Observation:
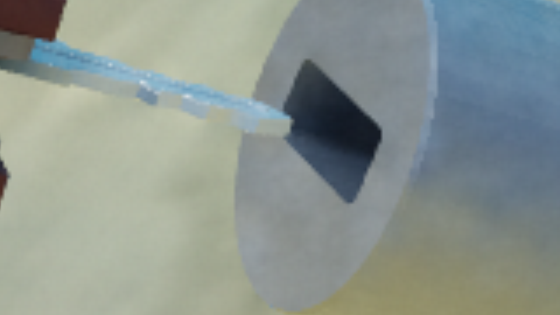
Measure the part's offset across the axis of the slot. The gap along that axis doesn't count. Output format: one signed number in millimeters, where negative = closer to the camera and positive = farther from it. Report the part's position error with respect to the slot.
-10.2

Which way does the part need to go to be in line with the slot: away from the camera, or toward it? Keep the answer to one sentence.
It needs to go away from the camera.

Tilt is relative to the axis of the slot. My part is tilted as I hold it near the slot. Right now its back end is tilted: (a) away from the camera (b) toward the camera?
a

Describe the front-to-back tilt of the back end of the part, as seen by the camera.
Leaning away from the camera

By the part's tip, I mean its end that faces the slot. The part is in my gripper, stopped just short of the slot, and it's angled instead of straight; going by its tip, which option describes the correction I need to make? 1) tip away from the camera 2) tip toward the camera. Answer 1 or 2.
1
